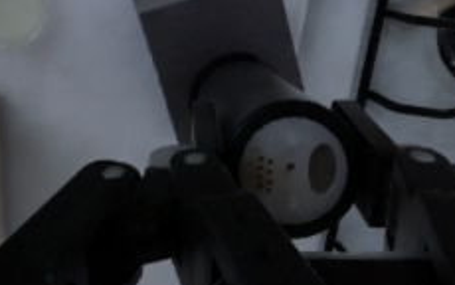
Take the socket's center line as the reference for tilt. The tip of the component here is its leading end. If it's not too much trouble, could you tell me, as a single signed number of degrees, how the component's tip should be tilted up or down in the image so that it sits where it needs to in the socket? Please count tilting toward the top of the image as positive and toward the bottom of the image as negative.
+9°

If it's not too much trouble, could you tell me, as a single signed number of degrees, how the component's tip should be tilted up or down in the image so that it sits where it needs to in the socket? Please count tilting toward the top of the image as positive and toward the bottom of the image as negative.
+9°

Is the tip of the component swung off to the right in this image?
Yes.

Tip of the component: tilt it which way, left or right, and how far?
7° to the left

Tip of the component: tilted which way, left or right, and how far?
7° to the right

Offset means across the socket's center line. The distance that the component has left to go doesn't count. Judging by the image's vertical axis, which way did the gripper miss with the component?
Down

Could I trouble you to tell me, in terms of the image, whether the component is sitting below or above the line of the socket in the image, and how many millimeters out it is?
Below, 1.8 mm

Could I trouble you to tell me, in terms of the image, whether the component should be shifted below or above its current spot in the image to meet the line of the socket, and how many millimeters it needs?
Above, 1.8 mm
